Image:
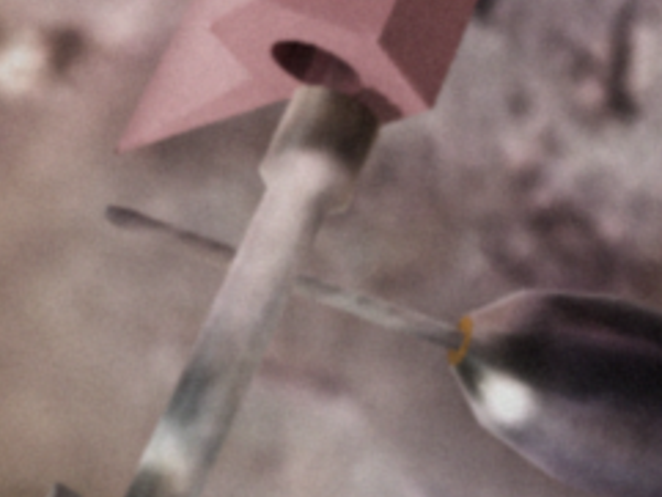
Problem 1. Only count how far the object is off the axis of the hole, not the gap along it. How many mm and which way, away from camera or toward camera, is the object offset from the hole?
3.1 mm away from the camera.
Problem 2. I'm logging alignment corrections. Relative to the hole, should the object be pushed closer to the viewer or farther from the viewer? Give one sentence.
It should be pushed closer to the viewer.
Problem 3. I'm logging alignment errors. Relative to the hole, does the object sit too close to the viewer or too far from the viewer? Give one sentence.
It sits too far from the viewer.
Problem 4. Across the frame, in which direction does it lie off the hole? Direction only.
right
